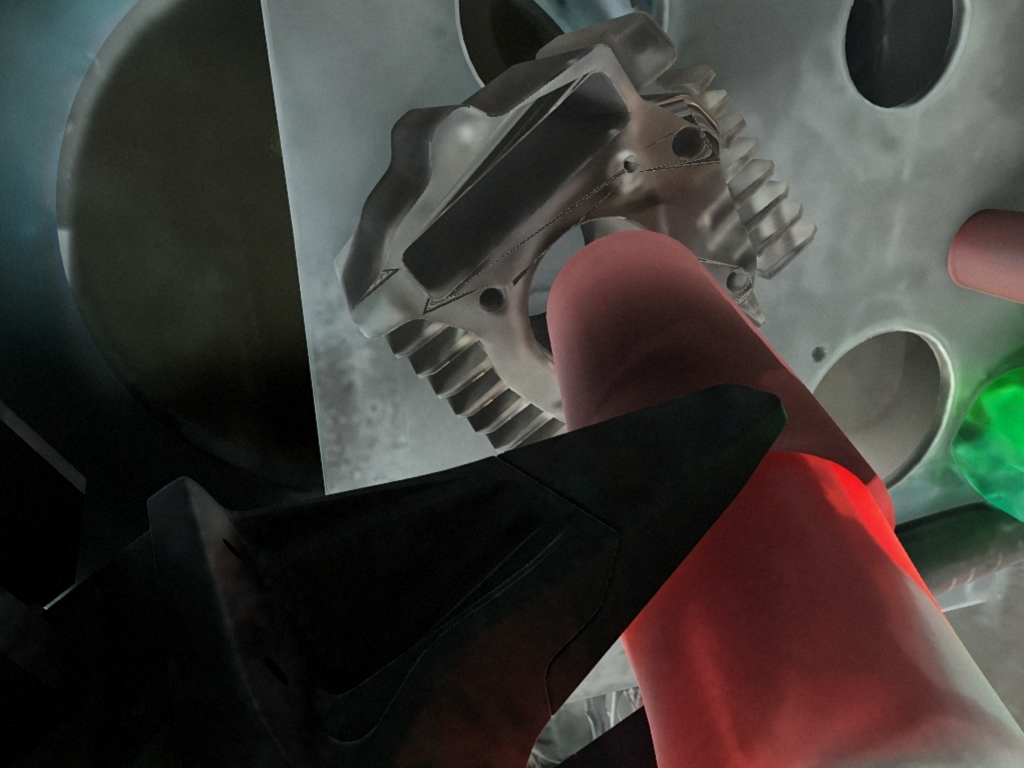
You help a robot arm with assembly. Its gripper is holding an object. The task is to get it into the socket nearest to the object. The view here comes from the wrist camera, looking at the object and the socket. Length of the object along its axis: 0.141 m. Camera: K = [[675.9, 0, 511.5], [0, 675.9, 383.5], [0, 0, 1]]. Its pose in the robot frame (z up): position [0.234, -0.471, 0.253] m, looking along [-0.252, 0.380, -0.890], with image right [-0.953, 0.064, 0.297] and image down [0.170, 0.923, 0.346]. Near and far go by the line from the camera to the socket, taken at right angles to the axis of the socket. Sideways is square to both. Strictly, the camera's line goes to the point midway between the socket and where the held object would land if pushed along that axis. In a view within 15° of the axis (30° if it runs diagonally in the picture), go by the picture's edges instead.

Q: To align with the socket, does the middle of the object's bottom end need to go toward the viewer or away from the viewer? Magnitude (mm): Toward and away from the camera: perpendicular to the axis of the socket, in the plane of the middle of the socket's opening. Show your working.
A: Leading end at (628, 310), socket at (605, 300)
Gap along the axis ≈ 12.4 mm
Pushed straight in, it lands at (609, 300)
Its miss has a component of 3.5 px away from the viewer
Scale that way ≈ 2.95 px/mm
Offset = 3.5 / 2.95 = 1.2 mm
Answer: 1.2 mm toward

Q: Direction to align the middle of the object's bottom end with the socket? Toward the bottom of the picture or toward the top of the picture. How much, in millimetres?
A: 0.7 mm down

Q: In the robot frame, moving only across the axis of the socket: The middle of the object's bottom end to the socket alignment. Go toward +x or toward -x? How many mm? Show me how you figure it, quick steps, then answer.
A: Move toward the bottom of the picture ≈ 0.7 mm, along [0.56, 0.83, 0.00]
Move away from the viewer ≈ -1.2 mm, along [-0.83, 0.56, 0.00]
x: 0.7 × 0.56 + -1.2 × -0.83 = 1.4 mm
Answer: 1.4 mm +x

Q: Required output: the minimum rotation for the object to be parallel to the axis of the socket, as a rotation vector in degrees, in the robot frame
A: [8, -15, 0]

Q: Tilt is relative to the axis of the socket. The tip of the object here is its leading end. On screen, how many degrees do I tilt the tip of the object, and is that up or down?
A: 15°, down

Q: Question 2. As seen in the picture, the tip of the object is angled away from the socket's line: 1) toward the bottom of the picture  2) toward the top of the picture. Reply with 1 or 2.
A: 2

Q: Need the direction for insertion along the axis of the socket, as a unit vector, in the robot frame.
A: [0.00, 0.00, -1.00]

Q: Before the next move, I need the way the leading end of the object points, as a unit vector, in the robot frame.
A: [-0.26, -0.14, -0.96]

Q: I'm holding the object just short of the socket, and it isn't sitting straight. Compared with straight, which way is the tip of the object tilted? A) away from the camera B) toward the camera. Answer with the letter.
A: A

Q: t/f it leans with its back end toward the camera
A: true
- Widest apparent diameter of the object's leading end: 168 px
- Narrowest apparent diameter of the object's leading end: 146 px
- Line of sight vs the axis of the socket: 29°
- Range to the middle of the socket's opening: 20.4 cm
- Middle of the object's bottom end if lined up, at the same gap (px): (623, 310)
